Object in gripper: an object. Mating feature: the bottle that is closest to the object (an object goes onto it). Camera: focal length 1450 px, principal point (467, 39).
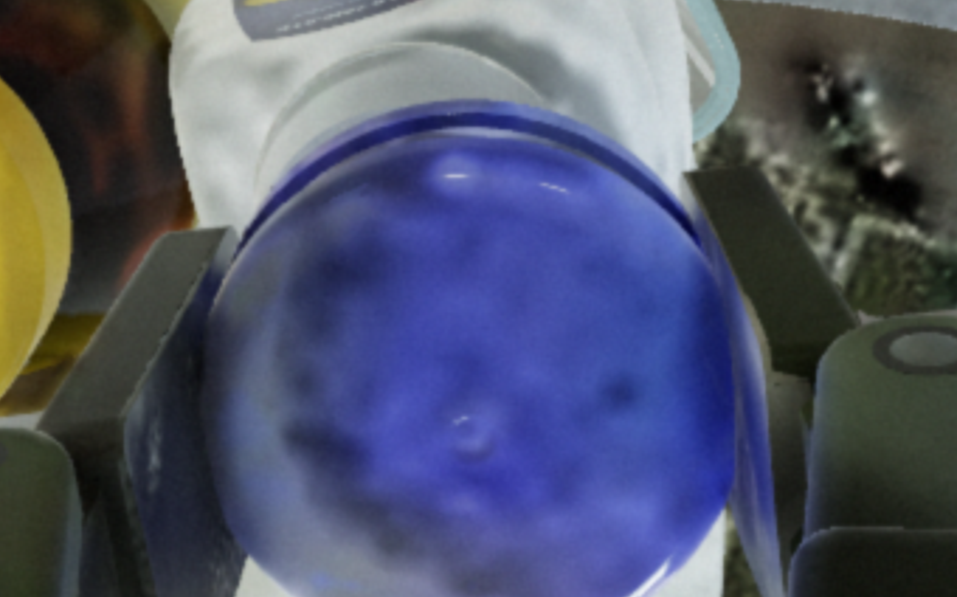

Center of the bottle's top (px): (414, 261)
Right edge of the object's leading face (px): (721, 346)
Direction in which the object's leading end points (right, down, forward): [0.00, -0.25, 0.97]
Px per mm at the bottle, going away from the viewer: 10.0
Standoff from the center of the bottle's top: 20.7 mm
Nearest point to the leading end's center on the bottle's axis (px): (406, 359)
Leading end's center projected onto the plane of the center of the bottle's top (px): (469, 242)
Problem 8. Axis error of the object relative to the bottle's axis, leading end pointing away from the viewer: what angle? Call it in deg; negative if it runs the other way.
-0.9
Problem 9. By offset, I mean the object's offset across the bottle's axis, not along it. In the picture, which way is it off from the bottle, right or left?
right
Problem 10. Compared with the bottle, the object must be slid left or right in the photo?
Left
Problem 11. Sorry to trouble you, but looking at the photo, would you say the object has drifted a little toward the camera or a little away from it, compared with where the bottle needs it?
toward
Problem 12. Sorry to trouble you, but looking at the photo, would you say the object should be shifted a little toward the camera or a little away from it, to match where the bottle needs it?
away
